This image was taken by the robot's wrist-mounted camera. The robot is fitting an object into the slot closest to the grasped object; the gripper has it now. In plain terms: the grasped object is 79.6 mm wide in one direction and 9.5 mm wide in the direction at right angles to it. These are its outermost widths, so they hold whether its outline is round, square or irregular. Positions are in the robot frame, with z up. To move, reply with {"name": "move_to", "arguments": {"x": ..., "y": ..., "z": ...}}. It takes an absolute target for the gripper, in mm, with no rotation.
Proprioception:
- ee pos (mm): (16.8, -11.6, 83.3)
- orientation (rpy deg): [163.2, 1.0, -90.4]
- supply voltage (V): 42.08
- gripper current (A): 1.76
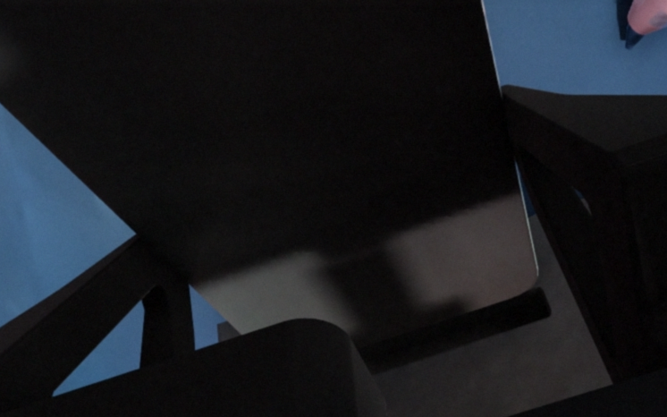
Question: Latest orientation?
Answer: [163.2, 1.0, -90.4]
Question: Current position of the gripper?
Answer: (16.8, -11.6, 83.3)
